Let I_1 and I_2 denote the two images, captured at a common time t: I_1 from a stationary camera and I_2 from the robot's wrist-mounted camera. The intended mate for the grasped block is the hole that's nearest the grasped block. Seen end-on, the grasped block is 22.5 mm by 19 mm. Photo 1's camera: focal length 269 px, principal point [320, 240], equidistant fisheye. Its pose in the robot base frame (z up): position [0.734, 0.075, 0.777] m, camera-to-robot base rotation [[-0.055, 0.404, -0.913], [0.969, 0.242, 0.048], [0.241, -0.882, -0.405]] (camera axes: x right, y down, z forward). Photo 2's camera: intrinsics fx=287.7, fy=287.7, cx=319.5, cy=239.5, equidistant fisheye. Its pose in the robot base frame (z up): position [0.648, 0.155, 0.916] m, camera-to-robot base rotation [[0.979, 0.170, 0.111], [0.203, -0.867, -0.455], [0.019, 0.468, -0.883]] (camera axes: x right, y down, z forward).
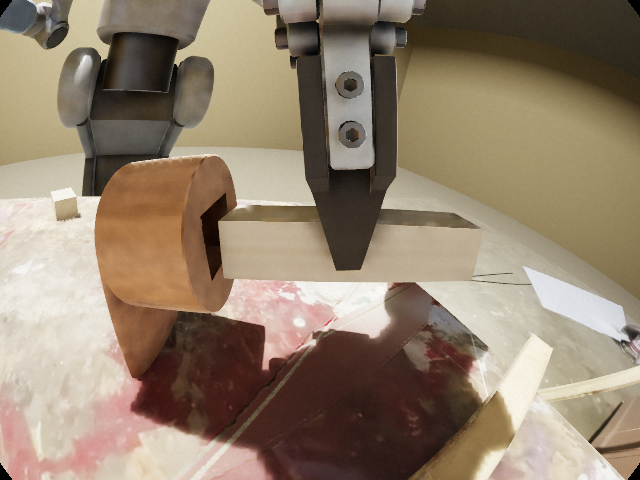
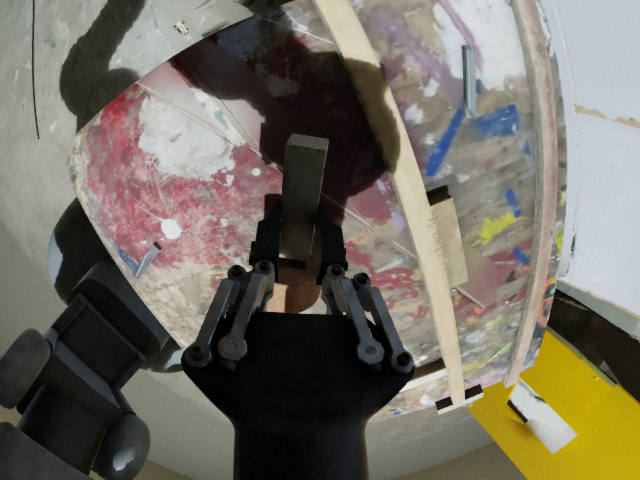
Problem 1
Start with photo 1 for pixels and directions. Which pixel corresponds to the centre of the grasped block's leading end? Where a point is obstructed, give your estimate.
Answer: [230, 238]

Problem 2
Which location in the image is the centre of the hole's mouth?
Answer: [218, 233]

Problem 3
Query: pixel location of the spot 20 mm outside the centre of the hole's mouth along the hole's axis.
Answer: [271, 234]

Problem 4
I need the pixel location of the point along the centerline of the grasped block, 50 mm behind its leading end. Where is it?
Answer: [377, 242]

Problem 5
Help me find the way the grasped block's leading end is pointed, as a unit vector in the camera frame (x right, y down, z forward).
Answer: [-1.00, -0.02, -0.03]

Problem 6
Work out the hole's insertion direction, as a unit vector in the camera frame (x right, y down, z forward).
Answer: [-1.00, -0.01, -0.03]

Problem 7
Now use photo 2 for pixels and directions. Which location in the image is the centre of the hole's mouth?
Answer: [288, 256]

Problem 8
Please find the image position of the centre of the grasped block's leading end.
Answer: [295, 250]

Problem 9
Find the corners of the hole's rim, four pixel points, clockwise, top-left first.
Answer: [272, 243], [306, 247], [305, 269], [267, 265]

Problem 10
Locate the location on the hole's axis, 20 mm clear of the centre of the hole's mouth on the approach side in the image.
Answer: [289, 235]

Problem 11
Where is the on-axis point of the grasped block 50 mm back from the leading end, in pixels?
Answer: [302, 191]

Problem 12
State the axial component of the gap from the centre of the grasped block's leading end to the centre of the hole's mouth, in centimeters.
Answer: 0.64 cm

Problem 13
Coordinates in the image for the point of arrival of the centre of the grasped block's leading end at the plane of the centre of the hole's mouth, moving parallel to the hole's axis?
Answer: [294, 257]

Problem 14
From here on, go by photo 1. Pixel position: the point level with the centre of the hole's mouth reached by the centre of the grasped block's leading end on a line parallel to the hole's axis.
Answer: [213, 238]

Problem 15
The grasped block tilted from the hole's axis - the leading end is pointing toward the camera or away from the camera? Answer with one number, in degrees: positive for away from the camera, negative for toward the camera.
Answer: 0

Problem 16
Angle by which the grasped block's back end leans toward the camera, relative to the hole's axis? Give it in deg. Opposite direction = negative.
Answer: 0

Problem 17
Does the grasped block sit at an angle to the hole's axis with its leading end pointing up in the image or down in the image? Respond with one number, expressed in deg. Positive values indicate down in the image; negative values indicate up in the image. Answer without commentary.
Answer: -1

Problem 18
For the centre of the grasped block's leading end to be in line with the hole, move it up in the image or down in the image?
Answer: up

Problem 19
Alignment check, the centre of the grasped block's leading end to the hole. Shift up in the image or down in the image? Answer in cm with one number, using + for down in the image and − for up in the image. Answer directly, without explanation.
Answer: -0.18

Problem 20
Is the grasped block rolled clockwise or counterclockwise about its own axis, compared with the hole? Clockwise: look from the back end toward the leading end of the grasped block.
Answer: clockwise

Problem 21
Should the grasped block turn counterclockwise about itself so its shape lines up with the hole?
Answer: yes

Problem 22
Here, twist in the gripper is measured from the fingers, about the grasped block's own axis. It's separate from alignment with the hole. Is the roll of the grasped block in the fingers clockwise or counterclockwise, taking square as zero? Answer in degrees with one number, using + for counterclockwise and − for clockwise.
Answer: -9

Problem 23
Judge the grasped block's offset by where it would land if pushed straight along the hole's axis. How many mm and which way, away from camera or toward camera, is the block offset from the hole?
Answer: 4.9 mm toward the camera.
